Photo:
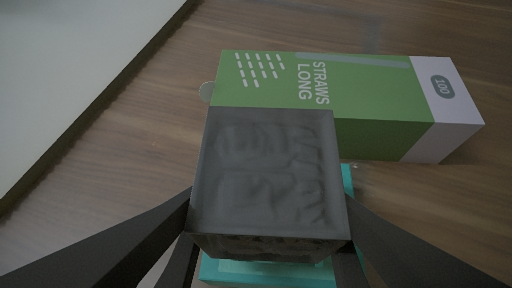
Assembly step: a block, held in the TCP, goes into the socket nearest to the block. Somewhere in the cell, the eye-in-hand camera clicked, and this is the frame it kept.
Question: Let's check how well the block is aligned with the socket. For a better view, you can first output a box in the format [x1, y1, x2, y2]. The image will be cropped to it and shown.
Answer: [160, 48, 400, 288]
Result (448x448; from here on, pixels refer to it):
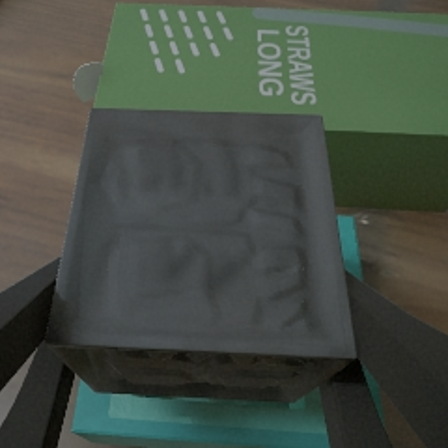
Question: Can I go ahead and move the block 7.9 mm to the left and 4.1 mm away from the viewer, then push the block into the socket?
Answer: Not yet. That move goes the wrong way. Shift the block 7.9 mm to the right and 4.1 mm away from the viewer. Then slide it straight in.
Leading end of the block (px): (196, 299)
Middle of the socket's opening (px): (219, 316)
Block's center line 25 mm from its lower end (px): (199, 266)
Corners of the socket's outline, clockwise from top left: (149, 240), (294, 248), (305, 409), (131, 396)
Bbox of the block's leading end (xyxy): [93, 215, 296, 403]
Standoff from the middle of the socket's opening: 25.7 mm
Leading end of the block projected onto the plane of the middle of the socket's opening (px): (195, 324)
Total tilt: 1 degree
